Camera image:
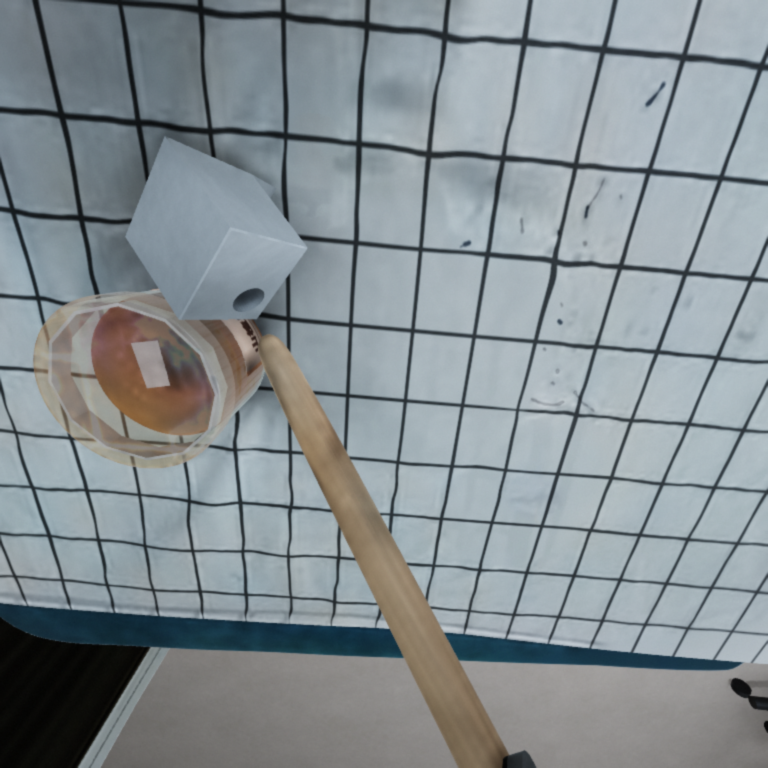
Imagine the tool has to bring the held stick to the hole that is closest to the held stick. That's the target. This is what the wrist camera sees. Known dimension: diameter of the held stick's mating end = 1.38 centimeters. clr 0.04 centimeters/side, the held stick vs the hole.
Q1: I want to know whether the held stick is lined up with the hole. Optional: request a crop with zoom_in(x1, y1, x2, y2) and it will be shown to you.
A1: zoom_in(160, 260, 350, 450)
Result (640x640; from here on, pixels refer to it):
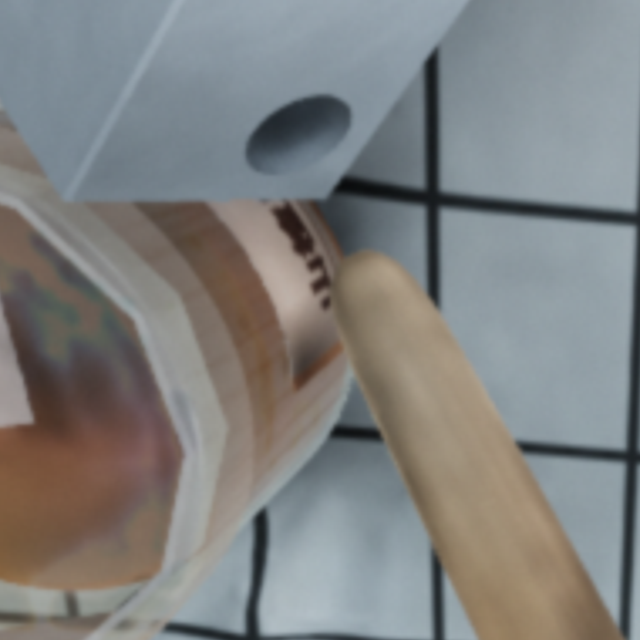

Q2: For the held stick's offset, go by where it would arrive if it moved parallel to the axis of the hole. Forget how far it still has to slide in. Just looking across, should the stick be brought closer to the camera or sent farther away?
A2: closer

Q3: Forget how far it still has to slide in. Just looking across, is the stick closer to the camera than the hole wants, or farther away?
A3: farther away

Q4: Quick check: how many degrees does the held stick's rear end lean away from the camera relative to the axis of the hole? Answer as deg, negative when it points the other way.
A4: -4

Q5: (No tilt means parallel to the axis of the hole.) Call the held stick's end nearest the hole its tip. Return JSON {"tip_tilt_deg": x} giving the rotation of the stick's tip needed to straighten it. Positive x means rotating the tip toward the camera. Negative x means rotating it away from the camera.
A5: {"tip_tilt_deg": 4}

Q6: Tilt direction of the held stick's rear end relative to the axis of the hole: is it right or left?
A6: Left
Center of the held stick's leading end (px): [358, 264]
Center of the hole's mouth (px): [299, 136]
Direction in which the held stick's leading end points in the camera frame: [-0.50, -0.83, 0.25]

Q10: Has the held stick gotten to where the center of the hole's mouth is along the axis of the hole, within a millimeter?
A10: No
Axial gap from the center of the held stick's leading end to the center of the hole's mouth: 0.0187 m
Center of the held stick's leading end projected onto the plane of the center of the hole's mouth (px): [281, 154]
